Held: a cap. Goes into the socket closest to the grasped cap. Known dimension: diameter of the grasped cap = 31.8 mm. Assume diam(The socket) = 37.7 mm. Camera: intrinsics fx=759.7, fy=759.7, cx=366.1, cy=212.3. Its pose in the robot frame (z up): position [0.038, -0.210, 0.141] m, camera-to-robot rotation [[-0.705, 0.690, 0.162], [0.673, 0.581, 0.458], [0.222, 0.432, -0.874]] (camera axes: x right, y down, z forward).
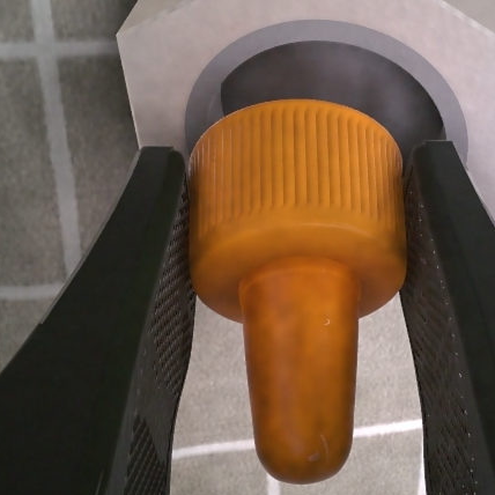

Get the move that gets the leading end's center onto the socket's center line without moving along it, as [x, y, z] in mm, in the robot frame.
[-2.6, 2.5, 1.1]
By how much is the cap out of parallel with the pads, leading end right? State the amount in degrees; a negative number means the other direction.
-1
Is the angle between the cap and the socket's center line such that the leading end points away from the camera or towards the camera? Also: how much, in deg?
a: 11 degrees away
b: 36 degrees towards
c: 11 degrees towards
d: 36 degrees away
c
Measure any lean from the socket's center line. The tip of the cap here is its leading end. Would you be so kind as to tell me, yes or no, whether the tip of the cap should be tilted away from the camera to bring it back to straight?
Yes
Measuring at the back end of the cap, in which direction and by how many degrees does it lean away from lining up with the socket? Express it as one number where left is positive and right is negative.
-10°
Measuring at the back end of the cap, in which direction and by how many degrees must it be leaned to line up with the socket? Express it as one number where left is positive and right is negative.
+10°
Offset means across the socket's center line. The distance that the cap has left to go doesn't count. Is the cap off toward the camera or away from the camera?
away from the camera
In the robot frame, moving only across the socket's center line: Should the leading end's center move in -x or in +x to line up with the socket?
-x
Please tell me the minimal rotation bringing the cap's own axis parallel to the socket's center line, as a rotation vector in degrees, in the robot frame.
[14, -3, -6]
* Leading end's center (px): (297, 170)
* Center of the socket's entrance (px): (325, 149)
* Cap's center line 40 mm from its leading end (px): (305, 429)
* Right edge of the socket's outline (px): (442, 172)
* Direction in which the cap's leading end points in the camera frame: [-0.08, -0.81, 0.58]
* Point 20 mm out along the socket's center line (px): (310, 236)
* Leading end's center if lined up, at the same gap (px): (322, 171)
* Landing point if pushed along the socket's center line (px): (301, 148)
